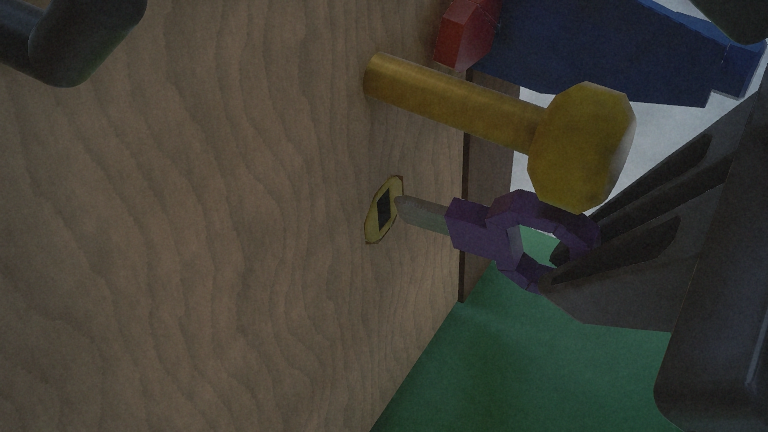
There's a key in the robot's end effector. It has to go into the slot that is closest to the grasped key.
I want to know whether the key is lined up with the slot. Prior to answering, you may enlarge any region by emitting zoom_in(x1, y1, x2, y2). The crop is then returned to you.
zoom_in(300, 100, 500, 300)
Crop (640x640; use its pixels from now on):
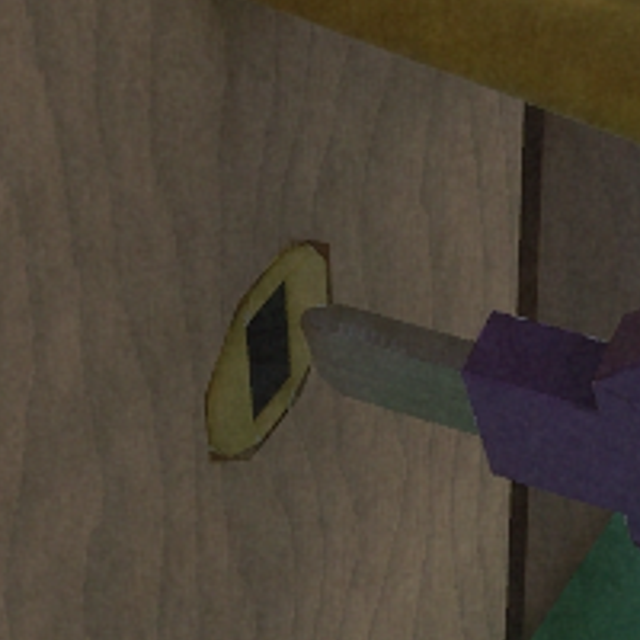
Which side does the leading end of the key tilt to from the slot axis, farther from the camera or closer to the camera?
Farther
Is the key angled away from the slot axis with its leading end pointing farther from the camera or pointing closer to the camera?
Farther
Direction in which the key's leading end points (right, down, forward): [-0.87, -0.26, 0.43]
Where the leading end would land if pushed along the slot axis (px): (243, 311)
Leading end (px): (310, 341)
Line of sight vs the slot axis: 68°
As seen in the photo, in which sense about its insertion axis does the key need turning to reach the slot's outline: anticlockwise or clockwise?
clockwise
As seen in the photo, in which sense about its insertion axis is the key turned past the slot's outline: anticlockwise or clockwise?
anticlockwise
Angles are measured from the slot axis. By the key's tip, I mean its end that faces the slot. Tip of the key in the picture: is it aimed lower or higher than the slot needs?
lower
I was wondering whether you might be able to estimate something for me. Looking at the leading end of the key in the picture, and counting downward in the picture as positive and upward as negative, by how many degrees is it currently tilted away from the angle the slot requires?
+7°
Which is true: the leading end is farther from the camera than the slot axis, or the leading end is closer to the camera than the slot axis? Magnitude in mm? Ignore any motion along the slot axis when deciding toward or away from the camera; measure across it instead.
8.1 mm closer
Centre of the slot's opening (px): (268, 351)
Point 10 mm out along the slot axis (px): (376, 399)
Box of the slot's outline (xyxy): [250, 286, 286, 410]
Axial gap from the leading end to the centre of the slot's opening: 6.1 mm
